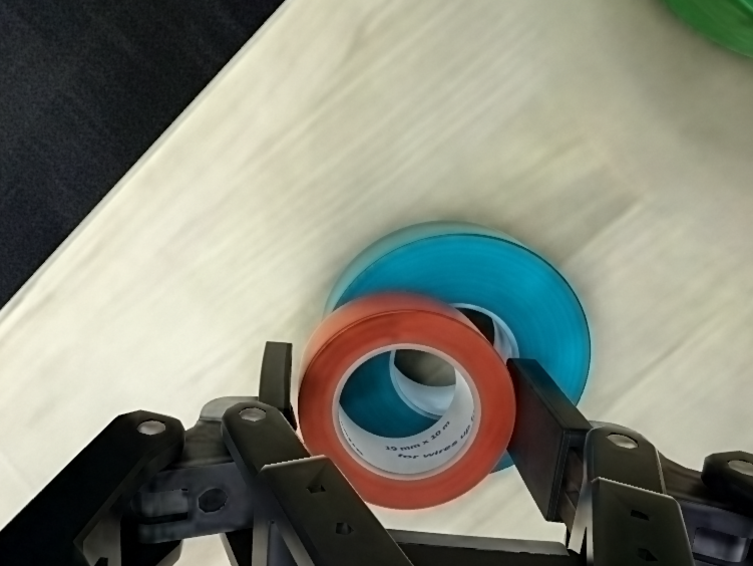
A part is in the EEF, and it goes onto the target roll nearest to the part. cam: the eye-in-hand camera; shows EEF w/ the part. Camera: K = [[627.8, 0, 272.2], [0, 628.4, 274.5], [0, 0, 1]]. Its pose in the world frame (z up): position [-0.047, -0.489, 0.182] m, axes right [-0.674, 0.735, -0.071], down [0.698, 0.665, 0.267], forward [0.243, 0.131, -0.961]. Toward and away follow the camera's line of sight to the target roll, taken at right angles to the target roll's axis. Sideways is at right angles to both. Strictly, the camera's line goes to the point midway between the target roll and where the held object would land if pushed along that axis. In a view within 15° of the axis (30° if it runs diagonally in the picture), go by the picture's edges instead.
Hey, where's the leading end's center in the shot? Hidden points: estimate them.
(394, 382)

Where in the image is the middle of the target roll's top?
(453, 364)

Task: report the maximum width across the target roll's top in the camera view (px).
273

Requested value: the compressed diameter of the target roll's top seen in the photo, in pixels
245

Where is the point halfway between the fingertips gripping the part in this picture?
(396, 379)

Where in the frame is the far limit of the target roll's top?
(495, 474)

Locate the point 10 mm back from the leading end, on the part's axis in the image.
(399, 396)

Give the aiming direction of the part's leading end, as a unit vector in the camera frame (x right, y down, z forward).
[0.06, -0.21, 0.98]

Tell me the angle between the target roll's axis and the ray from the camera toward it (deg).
26

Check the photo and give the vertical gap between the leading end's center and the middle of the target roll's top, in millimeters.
1.9

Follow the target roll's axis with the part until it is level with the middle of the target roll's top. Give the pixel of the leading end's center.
(394, 379)

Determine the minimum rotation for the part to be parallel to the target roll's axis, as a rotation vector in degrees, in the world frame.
[-2, 3, 0]

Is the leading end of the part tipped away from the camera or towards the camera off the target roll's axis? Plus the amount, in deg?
3° away

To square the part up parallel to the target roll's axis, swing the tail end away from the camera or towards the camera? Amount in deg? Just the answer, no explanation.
3° away

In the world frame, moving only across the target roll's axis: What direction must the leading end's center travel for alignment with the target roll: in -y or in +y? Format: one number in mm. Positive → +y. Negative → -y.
+8.3

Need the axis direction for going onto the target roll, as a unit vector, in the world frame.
[0.00, 0.00, -1.00]

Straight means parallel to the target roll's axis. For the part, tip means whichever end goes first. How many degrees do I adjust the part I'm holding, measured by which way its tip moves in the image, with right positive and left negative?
2°

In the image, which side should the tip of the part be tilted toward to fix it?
Right

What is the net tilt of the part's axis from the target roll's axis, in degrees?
4
